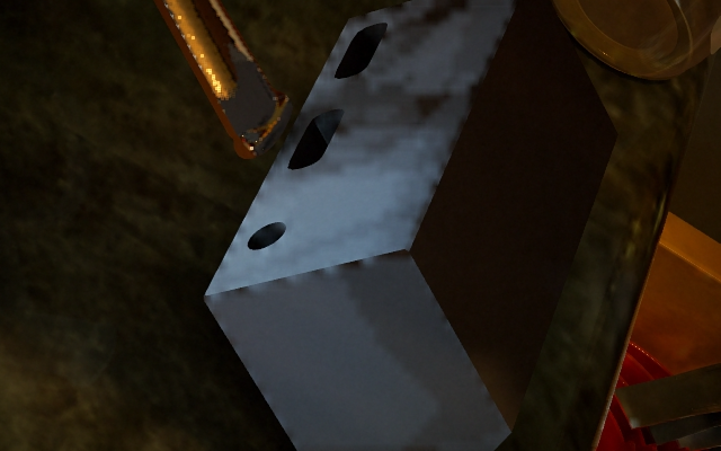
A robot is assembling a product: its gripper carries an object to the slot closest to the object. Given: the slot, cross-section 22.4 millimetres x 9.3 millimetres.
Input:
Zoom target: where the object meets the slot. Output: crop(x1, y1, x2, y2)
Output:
crop(150, 0, 390, 240)
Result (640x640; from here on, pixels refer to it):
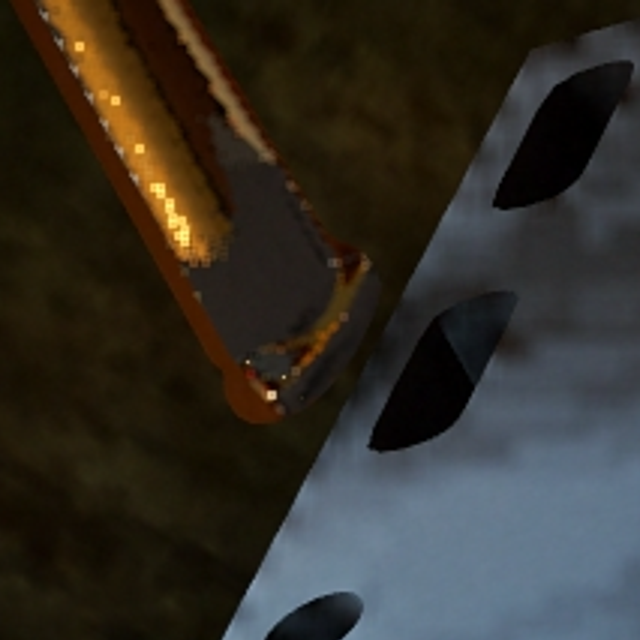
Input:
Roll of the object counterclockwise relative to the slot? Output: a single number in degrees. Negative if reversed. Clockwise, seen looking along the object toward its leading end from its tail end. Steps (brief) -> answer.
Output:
Across its leading end, its midline runs from (286, 379) to (359, 362)
Matched to the slot, that would run from (285, 381) to (360, 360)
So it's rolled about 3° clockwise
So: -3
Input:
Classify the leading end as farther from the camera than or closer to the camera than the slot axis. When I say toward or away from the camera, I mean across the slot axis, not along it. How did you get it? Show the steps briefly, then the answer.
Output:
Leading end at (323, 370), slot at (443, 370)
Gap along the axis ≈ 1.8 mm
Pushed straight in, it lands at (333, 388)
Its miss has a component of 39.7 px farther from the camera
Scale that way ≈ 4.98 px/mm
Offset = 39.7 / 4.98 = 8.0 mm
So: Farther
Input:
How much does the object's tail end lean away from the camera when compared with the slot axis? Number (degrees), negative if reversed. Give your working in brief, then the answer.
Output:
Leading end at (323, 370)
20 mm back along its center line: (212, 178)
If it were straight, that would be at (212, 180)
The difference has a component of 1.2 px farther from the camera
At about 4.64 px/mm, that's 1.2 / 4.64 = 0.3 mm
Its tail end leans asin(0.3 / 20) = 1° that way, so its leading end points closer to the camera
So: 1
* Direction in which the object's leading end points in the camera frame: [0.44, 0.78, 0.44]
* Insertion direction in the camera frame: [0.44, 0.77, 0.45]
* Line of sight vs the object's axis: 66°
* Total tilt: 1°
